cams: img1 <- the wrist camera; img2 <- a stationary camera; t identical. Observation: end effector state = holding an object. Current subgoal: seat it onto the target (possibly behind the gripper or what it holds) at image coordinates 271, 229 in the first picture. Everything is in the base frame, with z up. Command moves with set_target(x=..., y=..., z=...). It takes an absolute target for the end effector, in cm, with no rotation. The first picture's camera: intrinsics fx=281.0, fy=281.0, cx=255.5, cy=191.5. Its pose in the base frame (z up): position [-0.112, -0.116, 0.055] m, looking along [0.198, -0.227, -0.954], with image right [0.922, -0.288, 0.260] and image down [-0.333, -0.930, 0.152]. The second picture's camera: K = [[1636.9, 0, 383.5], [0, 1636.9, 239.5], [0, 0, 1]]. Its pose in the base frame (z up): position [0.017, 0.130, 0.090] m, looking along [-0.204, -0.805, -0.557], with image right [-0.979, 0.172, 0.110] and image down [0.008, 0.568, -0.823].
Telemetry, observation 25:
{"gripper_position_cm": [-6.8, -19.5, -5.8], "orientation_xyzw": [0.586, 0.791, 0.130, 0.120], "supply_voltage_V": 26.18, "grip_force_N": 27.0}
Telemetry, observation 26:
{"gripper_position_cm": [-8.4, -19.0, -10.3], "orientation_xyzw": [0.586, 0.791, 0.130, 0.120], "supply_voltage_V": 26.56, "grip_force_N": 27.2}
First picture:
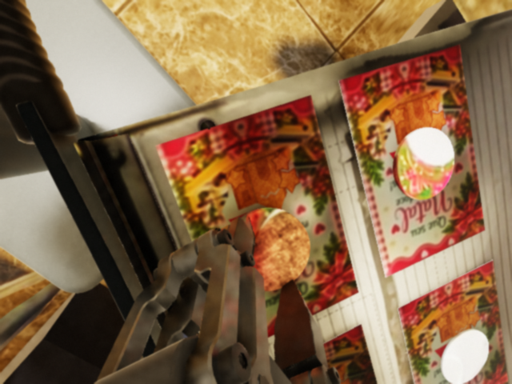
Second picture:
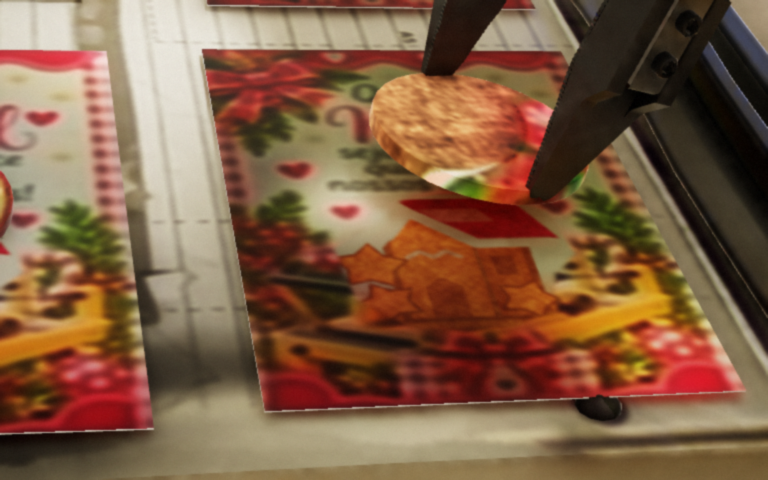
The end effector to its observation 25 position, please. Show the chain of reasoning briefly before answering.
Now at [-8.4, -19.0, -10.3]
Move by [1.6, -0.5, 4.5]
x: -8.4 + 1.6 = -6.8
y: -19.0 - 0.5 = -19.5
z: -10.3 + 4.5 = -5.8
So: set_target(x=-6.8, y=-19.5, z=-5.8)
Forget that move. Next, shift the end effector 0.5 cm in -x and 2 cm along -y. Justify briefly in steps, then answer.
Now at [-8.4, -19.0, -10.3]
Move by [-0.5, -2.0, 0.0]
x: -8.4 - 0.5 = -8.9
y: -19.0 - 2.0 = -21.0
z: -10.3 + 0.0 = -10.3
So: set_target(x=-8.9, y=-21.0, z=-10.3)
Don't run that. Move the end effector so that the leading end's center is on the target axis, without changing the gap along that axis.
set_target(x=-7.5, y=-18.4, z=-10.3)
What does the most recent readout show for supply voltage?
26.56 V
